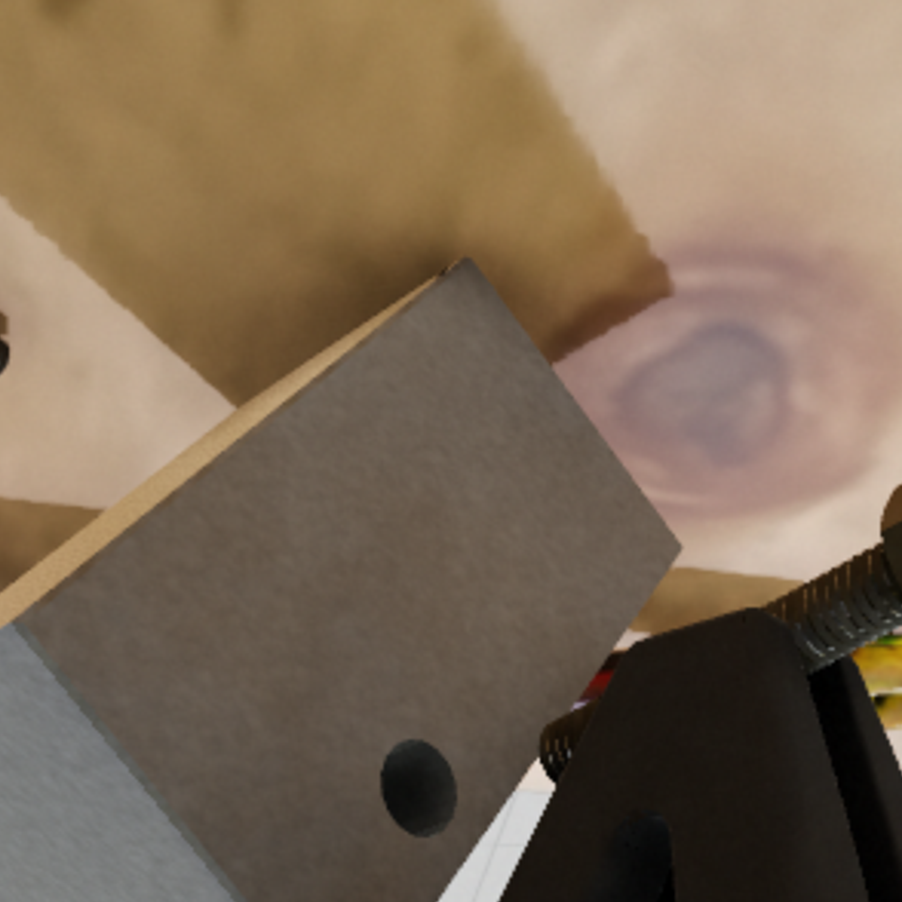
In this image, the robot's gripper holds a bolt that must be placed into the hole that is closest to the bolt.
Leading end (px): (562, 758)
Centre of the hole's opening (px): (419, 787)
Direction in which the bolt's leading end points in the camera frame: [-0.72, 0.50, 0.48]
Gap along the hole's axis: 12 mm
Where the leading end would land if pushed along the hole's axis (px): (466, 797)
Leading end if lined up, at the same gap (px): (515, 747)
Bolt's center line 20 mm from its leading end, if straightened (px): (749, 681)

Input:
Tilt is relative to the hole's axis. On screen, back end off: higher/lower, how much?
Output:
Higher, 4°

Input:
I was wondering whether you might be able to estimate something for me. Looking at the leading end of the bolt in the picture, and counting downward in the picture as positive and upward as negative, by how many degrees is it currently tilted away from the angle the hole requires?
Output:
+4°

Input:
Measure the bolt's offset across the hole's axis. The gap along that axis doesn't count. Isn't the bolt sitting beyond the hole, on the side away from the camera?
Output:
Yes

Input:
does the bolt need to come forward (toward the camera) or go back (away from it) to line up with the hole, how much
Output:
forward, 4 mm

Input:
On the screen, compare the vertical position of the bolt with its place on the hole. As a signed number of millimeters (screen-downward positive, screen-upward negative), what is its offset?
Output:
+2 mm

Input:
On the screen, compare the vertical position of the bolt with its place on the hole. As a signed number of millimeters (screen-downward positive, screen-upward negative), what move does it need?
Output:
-2 mm

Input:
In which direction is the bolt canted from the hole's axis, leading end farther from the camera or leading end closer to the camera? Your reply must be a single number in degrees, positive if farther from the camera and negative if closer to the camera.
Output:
-2

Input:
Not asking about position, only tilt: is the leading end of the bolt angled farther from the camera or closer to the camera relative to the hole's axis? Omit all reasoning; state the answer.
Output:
Closer
